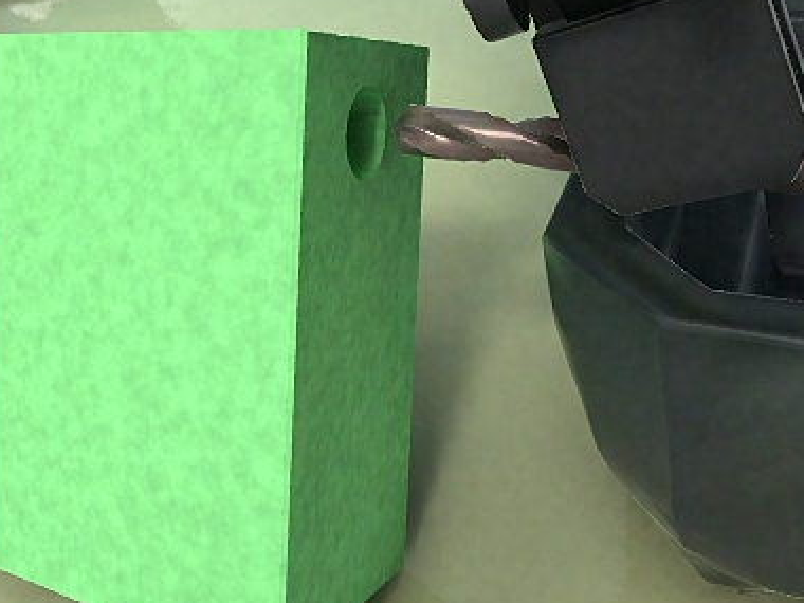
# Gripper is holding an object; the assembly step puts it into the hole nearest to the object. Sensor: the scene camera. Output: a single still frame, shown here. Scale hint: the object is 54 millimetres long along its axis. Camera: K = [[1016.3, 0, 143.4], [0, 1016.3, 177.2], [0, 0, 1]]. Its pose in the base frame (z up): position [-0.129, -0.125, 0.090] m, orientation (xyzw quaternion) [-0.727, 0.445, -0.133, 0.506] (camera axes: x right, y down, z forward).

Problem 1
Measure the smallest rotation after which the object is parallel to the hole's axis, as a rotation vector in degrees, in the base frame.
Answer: [-6, 0, -5]
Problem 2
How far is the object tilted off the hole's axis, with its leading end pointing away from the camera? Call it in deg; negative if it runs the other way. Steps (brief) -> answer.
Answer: If it were straight, the object would be seen about 67° from end-on
It's seen about 75° from end-on
Its rear end leans 75 - 67 = 8° further from the camera, so its leading end points nearer to the camera
Final answer: -8
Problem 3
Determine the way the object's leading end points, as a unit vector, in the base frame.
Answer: [-0.14, 0.99, 0.10]
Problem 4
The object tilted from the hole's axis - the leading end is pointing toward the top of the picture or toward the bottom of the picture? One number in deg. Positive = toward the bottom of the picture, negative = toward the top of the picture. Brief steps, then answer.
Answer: Leading end at [390, 129]
30 mm back along its center line: [703, 156]
If it were straight, that would be at [701, 143]
The difference has a component of 12.7 px toward the bottom of the picture
At about 10.74 px/mm, that's 12.7 / 10.74 = 1.2 mm
Its rear end leans asin(1.2 / 30) = 2° that way, so its leading end points toward the top of the picture
Final answer: -2
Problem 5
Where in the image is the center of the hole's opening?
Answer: [366, 132]
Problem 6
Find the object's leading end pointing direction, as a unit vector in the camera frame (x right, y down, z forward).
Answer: [-0.87, -0.11, 0.48]
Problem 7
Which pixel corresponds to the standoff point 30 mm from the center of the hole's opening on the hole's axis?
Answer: [669, 147]
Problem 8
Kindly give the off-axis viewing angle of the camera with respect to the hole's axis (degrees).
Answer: 66
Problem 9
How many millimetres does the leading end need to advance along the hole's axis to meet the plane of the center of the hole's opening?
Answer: 2.5 mm
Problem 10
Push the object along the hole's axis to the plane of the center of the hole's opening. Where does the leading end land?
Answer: [369, 128]
